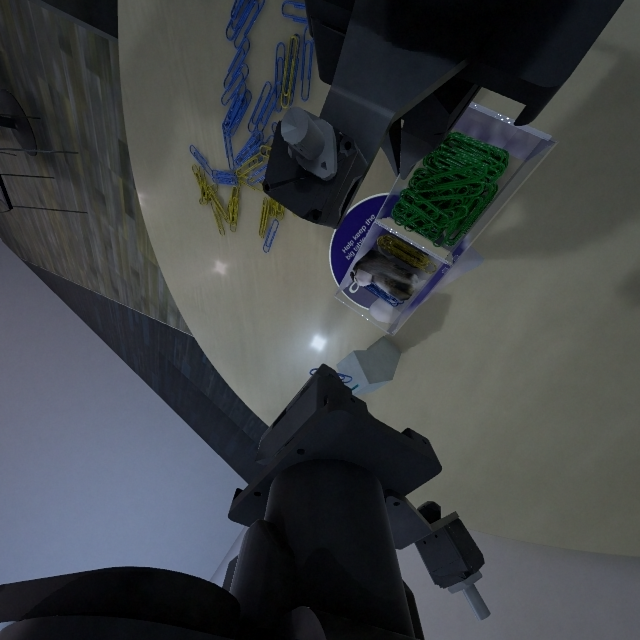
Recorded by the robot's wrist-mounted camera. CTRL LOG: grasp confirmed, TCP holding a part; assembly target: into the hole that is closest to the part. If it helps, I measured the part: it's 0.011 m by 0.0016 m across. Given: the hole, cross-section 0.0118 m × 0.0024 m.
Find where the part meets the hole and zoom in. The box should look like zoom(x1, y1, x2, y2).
zoom(300, 320, 400, 420)
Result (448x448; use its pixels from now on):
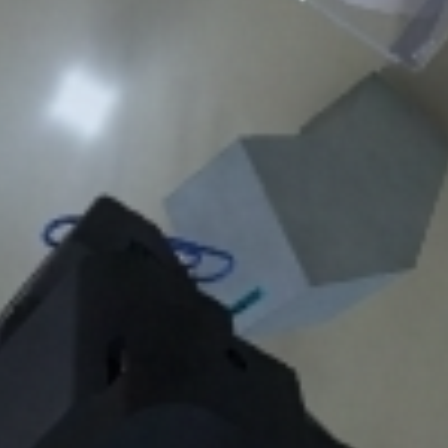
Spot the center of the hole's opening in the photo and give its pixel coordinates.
(245, 302)
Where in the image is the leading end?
(228, 272)
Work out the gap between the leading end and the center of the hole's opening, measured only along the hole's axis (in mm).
9 mm
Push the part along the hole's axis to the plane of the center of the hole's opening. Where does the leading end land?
(254, 268)
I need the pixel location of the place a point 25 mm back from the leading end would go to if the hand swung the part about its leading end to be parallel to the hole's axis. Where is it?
(145, 284)
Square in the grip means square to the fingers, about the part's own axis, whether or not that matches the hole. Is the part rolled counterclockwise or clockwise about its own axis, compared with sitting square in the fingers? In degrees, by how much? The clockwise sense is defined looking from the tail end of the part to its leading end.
Hard to tell from this view: probably between 9 degrees clockwise and 21 degrees counterclockwise. A closer look or another angle would help.
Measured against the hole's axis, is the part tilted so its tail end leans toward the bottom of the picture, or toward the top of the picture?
up
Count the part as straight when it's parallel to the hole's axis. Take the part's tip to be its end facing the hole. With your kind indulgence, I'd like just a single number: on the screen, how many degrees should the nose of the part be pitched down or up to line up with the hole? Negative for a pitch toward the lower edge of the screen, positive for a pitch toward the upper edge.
+16°
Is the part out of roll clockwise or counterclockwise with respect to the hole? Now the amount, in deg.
Hard to tell from this view: probably between 5 degrees clockwise and 25 degrees counterclockwise. I'd look again from closer, or from another side.
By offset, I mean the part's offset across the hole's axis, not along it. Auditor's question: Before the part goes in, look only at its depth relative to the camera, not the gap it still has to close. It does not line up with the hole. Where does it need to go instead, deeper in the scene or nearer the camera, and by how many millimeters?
Deeper in the scene, 5 mm
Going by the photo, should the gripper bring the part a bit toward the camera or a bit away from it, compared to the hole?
A bit away from the camera, 5 mm.
